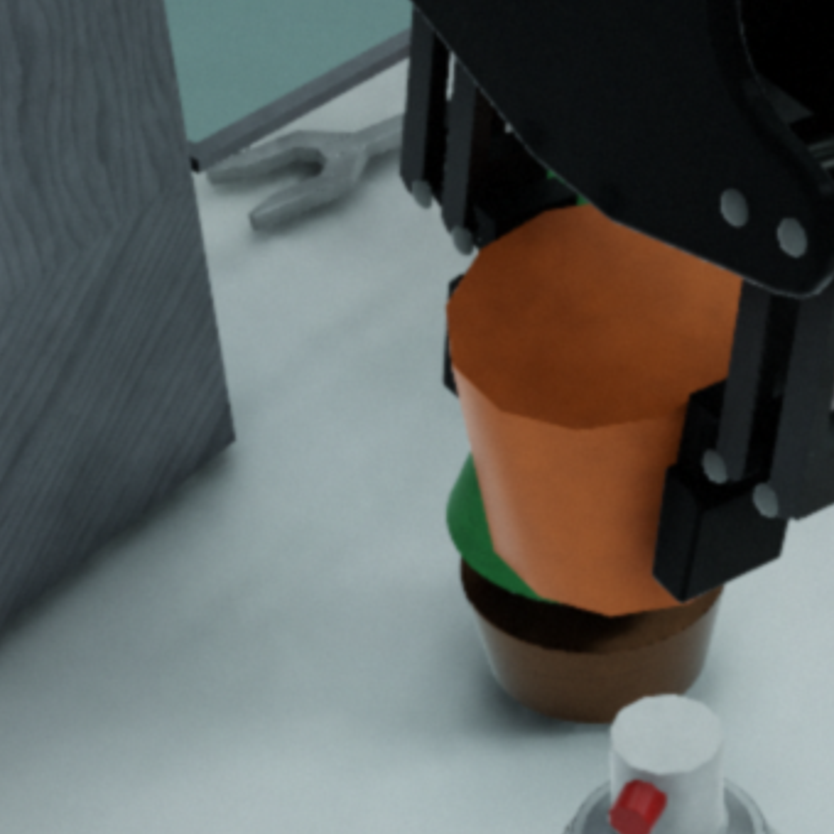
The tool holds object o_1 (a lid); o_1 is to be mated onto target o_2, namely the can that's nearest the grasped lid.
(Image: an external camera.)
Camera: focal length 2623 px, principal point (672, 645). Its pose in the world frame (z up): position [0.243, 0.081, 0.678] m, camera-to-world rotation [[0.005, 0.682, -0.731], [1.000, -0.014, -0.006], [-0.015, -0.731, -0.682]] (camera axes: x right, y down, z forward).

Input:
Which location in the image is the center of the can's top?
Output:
(666, 733)
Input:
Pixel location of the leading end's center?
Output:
(632, 500)
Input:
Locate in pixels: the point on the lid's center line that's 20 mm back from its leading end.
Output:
(617, 408)
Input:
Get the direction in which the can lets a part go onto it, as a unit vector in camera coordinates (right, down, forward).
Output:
[0.01, 0.73, 0.68]
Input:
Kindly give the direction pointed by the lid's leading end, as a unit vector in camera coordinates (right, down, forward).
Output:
[0.09, 0.60, 0.80]
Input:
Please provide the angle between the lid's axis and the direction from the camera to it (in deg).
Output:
41
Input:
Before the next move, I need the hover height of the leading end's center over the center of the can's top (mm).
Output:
50.2
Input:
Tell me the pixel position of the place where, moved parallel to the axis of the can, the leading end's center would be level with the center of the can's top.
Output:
(640, 741)
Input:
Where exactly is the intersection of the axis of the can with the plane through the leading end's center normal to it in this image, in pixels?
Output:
(660, 491)
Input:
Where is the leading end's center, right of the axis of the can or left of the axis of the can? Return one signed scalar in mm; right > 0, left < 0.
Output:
-4.2
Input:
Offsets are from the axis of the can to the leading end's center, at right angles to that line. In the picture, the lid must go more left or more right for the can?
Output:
More right
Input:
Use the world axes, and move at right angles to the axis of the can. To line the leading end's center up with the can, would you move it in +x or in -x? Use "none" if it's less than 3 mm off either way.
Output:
none
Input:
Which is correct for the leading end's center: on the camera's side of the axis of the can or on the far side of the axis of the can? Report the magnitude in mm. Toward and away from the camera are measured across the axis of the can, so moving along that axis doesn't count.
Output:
1.8 mm to the camera's side
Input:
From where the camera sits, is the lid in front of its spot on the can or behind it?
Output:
in front
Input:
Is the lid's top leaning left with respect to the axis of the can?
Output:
Yes
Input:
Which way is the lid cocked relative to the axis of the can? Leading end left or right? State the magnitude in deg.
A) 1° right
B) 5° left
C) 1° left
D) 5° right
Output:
D
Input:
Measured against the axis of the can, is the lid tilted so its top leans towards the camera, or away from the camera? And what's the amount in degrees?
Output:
10° towards
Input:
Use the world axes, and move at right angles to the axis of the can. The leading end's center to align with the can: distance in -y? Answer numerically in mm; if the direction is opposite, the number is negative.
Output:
-4.1
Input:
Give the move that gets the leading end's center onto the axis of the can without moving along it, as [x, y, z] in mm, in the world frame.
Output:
[-1.8, 4.1, 0.0]
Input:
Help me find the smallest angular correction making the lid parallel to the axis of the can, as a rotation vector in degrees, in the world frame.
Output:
[-4, -10, 0]
